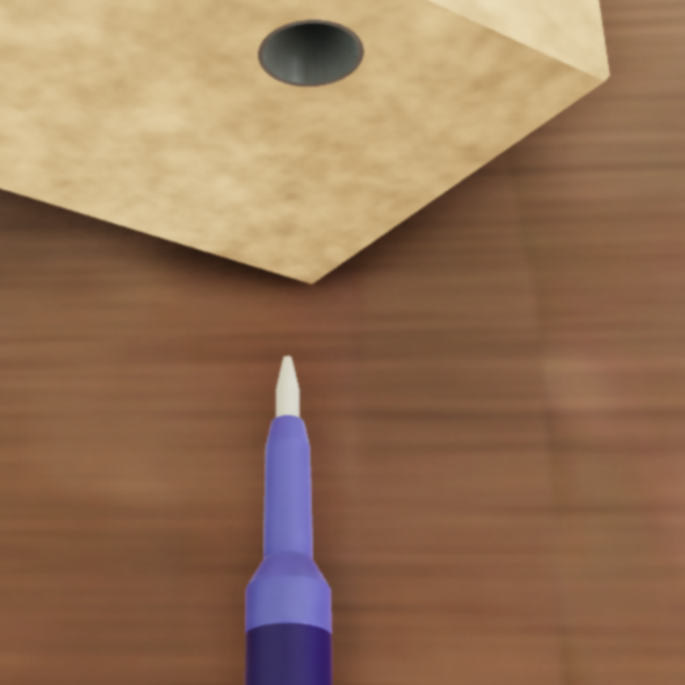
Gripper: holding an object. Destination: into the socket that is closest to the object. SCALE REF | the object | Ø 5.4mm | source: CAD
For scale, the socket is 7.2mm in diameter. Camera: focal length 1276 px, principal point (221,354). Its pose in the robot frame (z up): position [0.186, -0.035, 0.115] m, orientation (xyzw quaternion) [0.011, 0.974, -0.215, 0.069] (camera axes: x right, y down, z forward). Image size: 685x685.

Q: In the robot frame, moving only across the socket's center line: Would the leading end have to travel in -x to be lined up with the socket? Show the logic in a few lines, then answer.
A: Move right ≈ 2.1 mm, along [-1.00, 0.00, -0.07]
Move away from the camera ≈ -3.1 mm, along [0.07, 0.00, -1.00]
x: 2.1 × -1.0 + -3.1 × 0.07 = -2.3 mm
Answer: yes
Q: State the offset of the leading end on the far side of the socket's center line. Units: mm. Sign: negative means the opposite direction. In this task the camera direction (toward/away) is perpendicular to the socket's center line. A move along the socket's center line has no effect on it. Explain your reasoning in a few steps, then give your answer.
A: Leading end at (287,358), socket at (310,54)
Gap along the axis ≈ 23.7 mm
Pushed straight in, it lands at (283,80)
Its miss has a component of 25.4 px away from the camera
Scale that way ≈ 8.16 px/mm
Offset = 25.4 / 8.16 = 3.1 mm
Answer: 3.1
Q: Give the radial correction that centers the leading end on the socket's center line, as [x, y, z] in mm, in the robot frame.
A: [-2.3, 0.0, 2.9]
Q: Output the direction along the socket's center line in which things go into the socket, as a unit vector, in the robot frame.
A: [0.00, -1.00, 0.00]
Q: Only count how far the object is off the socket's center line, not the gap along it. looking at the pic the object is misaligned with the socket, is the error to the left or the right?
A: to the left
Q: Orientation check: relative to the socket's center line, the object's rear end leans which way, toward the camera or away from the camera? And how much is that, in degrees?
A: 6 degrees toward
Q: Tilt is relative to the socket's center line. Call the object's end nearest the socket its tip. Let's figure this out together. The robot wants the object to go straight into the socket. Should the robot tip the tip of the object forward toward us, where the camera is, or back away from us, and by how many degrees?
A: Forward toward us, 6 degrees.
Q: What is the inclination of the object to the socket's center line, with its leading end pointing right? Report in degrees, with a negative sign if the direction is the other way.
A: 0
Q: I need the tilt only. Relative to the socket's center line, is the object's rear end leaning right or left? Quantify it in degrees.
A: 0 degrees
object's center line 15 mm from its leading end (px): (288,560)
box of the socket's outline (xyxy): [263, 23, 358, 83]
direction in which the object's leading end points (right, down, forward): [0.02, -0.86, 0.51]
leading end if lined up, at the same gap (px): (317,338)
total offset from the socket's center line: 3.8 mm
